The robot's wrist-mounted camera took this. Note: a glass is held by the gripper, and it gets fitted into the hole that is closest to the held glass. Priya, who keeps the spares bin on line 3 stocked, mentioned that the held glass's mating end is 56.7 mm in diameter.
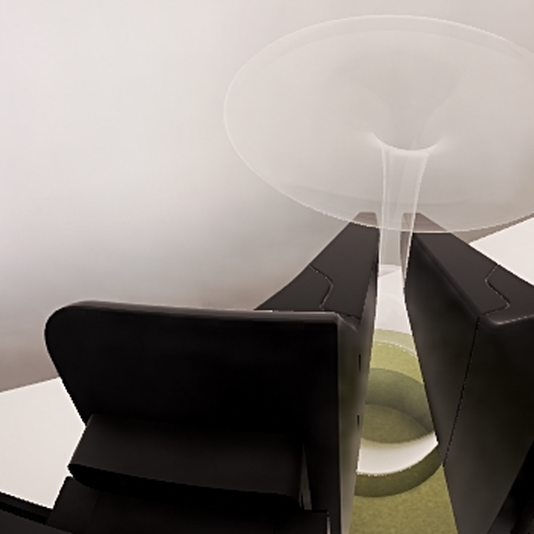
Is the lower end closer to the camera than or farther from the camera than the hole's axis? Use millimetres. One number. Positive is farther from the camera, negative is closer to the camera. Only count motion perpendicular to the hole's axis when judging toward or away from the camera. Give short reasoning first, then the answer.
Lower end at (374, 405), hole at (371, 426)
Gap along the axis ≈ 15.6 mm
Pushed straight in, it lands at (371, 427)
Its miss has a component of 1.1 px closer to the camera
Scale that way ≈ 2.09 px/mm
Offset = 1.1 / 2.09 = 0.5 mm
Answer: -0.5
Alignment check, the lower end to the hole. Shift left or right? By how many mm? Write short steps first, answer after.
Lower end at (374, 405), hole at (371, 426)
Gap along the axis ≈ 15.6 mm
Pushed straight in, it lands at (371, 427)
Its miss has a component of 0.3 px right
Scale that way ≈ 2.58 px/mm
Offset = 0.3 / 2.58 = 0.1 mm
Answer: Left, 0.1 mm
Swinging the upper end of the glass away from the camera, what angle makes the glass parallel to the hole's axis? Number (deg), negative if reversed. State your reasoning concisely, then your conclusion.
Lower end at (374, 405)
50 mm back along its center line: (381, 345)
If it were straight, that would be at (384, 308)
The difference has a component of 32.5 px closer to the camera
At about 2.47 px/mm, that's 32.5 / 2.47 = 13.2 mm
Its upper end leans asin(13.2 / 50) = 15° that way, so its lower end points farther from the camera
Answer: 15
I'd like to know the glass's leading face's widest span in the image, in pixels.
146 px
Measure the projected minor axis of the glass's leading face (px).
132 px
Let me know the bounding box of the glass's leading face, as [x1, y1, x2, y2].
[300, 342, 446, 475]
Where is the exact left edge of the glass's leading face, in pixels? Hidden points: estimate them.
(301, 396)
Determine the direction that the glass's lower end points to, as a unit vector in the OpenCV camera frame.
[-0.01, 0.72, 0.70]
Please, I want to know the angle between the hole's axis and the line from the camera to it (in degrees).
33 degrees
